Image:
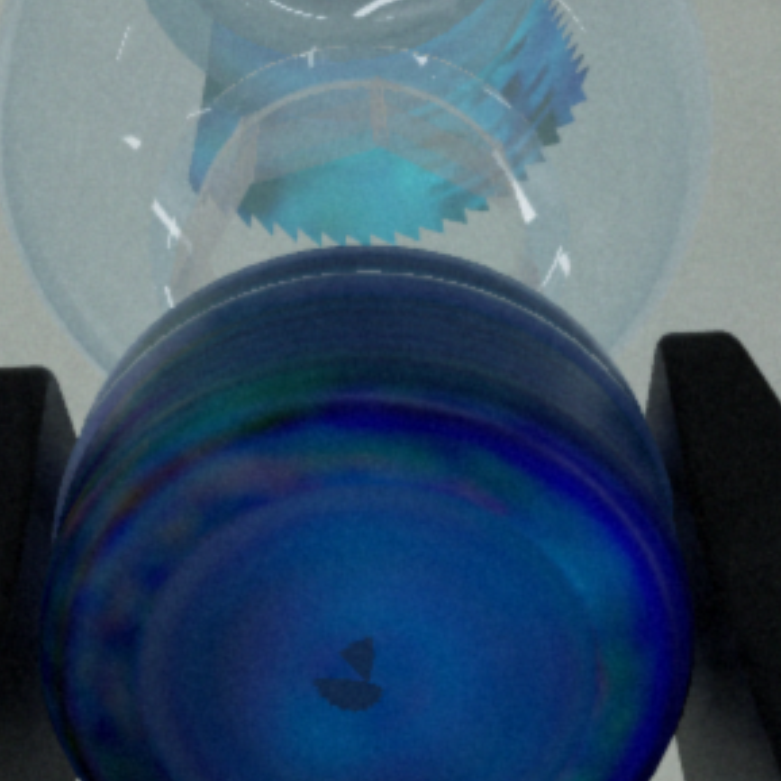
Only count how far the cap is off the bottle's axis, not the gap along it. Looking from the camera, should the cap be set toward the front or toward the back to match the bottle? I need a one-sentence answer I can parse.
It should be set toward the back.
